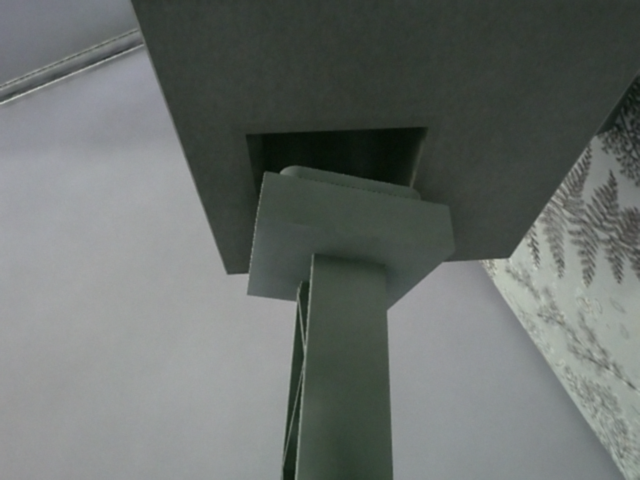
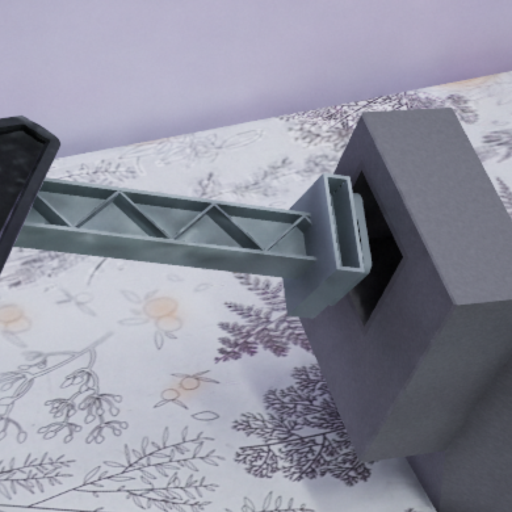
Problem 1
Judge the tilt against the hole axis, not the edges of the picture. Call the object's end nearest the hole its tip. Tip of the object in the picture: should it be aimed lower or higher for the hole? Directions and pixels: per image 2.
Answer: higher
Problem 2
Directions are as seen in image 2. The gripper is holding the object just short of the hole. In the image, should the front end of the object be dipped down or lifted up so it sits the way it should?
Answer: up
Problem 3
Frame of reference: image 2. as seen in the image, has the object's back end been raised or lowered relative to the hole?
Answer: it's been raised.
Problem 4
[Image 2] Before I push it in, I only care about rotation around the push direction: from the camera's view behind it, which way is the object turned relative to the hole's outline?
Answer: Clockwise
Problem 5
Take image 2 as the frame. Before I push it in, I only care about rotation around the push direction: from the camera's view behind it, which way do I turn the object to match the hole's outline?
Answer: Counterclockwise
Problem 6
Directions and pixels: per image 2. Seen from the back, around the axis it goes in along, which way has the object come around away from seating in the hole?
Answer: Clockwise
